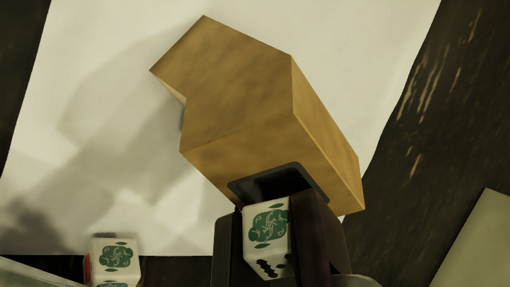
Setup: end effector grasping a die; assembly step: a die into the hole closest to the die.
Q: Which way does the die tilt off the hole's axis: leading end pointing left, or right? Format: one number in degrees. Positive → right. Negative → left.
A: -3.1
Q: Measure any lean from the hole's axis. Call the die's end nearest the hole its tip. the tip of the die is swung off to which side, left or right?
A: left
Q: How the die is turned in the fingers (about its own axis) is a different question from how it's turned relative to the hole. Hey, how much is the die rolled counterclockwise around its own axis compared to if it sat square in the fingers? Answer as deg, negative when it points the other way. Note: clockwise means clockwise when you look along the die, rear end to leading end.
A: -8.5
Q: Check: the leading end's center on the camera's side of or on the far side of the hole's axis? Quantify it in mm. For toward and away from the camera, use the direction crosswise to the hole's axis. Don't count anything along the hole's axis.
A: camera's side, 2.1 mm
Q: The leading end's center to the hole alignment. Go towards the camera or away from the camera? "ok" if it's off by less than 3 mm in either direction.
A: ok
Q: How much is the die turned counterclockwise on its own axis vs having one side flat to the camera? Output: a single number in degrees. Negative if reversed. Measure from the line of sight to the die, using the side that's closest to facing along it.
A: 16.4
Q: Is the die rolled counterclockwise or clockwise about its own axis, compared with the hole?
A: clockwise
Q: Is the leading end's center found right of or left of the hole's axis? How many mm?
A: left, 0.5 mm
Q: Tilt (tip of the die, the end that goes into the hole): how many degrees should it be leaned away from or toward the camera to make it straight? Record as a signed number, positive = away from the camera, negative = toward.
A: 2.3°
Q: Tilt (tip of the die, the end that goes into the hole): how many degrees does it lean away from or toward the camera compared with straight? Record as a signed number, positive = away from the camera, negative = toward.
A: -2.3°
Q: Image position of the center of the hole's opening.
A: (279, 193)
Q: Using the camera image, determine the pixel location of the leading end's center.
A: (277, 212)
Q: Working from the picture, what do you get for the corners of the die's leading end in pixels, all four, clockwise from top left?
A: (240, 205), (296, 192), (312, 219), (260, 230)
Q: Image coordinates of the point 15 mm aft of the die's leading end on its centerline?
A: (281, 262)
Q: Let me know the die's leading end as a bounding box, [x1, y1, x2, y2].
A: [240, 192, 312, 230]
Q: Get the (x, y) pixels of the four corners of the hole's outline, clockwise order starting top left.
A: (233, 185), (294, 165), (323, 201), (265, 217)
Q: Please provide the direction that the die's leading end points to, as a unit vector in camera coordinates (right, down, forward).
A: [-0.04, -0.79, 0.61]
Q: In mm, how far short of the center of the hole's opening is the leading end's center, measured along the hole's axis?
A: 8.0 mm
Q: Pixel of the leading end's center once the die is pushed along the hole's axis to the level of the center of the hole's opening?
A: (277, 189)
